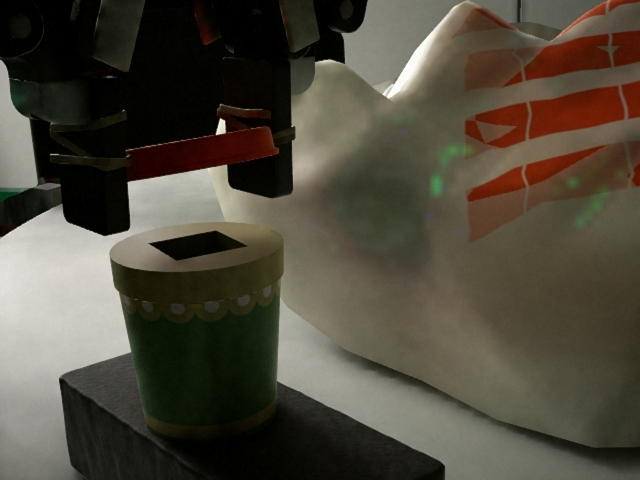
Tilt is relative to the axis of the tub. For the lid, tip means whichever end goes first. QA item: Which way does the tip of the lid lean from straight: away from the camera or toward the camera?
The tip leans 10° toward the camera.
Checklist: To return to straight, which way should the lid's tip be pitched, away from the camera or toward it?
The tip should be pitched 10° away from the camera.
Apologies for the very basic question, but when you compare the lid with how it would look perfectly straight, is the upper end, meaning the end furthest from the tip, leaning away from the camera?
Yes
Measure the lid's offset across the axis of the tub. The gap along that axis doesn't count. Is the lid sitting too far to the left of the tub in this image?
Yes
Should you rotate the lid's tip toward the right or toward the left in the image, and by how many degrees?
Toward the left, 5°
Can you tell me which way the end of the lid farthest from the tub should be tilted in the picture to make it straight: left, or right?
Right
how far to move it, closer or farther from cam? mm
closer, 3.8 mm
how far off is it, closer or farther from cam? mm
farther, 3.8 mm
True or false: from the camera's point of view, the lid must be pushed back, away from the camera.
False
